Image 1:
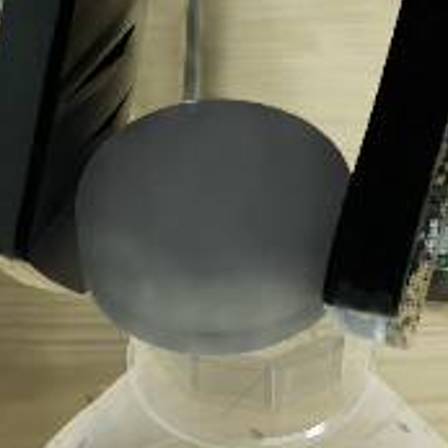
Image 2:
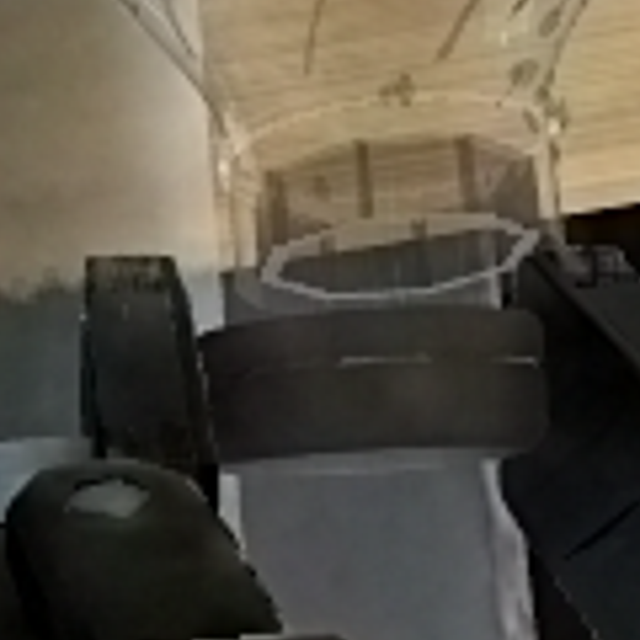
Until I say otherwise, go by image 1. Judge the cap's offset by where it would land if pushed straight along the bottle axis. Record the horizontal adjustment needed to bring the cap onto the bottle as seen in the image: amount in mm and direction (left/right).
3.4 mm right
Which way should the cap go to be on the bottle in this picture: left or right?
right
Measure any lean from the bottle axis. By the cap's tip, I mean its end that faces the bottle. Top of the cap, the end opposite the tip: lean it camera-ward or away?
Away
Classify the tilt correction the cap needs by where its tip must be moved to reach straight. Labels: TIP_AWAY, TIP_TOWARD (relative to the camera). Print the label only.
TIP_TOWARD
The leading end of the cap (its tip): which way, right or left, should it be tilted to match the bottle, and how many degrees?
Left, 2.1°
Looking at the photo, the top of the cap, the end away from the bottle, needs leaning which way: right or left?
right
